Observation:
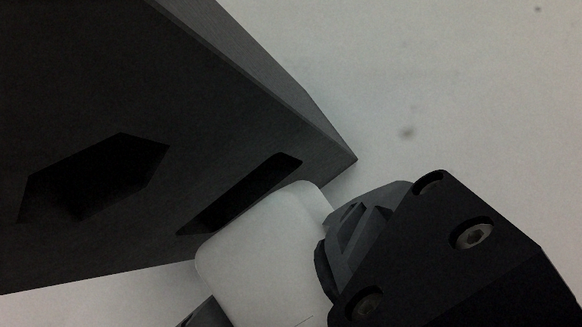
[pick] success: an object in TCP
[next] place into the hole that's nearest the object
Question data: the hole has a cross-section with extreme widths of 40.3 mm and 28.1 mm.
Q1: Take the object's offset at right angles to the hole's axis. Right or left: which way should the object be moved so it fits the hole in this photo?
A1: right
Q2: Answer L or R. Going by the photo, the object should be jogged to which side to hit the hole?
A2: R
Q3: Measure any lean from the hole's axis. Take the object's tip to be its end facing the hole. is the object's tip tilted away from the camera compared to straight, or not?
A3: no
